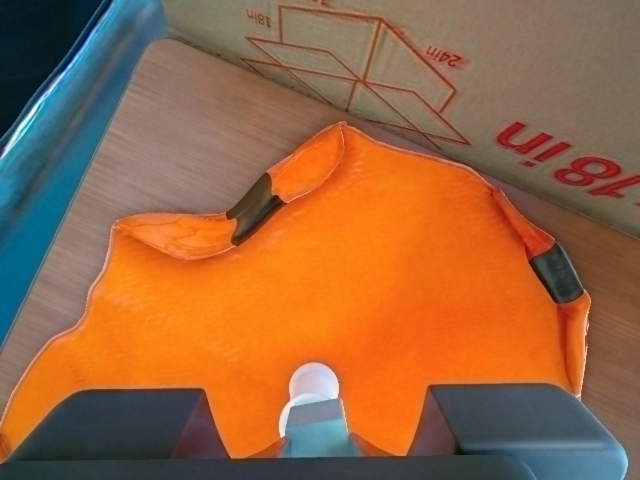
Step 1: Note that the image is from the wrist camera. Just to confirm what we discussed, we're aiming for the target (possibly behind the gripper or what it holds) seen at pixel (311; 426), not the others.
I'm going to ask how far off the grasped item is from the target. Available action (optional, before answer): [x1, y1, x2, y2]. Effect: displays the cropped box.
[220, 330, 370, 480]
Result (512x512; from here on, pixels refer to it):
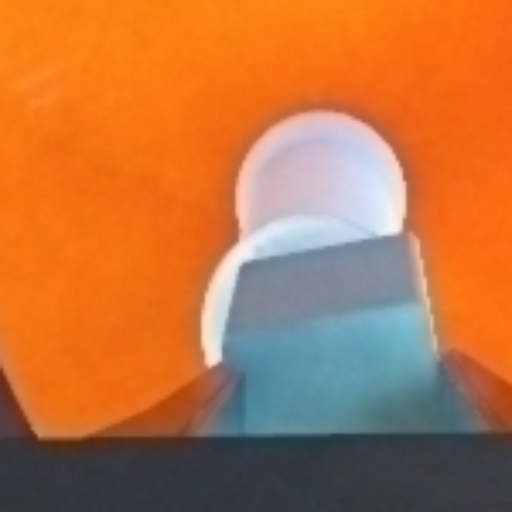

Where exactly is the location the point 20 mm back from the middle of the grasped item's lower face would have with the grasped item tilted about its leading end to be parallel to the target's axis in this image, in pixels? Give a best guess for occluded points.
[340, 417]

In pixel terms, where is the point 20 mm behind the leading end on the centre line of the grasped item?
[340, 413]

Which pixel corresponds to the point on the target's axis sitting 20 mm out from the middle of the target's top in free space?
[306, 414]

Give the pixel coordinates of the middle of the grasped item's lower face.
[341, 333]

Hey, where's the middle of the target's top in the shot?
[311, 330]

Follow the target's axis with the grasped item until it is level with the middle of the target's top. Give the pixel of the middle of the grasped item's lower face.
[341, 331]

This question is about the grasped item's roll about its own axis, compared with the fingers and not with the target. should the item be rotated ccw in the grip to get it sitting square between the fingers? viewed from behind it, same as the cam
no

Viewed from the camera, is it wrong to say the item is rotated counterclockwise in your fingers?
No

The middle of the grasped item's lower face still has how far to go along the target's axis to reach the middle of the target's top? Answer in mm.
0.5 mm

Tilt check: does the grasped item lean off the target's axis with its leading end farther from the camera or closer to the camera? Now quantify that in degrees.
farther, 1.2°

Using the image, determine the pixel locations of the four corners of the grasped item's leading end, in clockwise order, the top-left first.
[236, 259], [414, 226], [447, 408], [266, 441]

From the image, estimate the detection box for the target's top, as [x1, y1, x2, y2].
[201, 217, 422, 445]
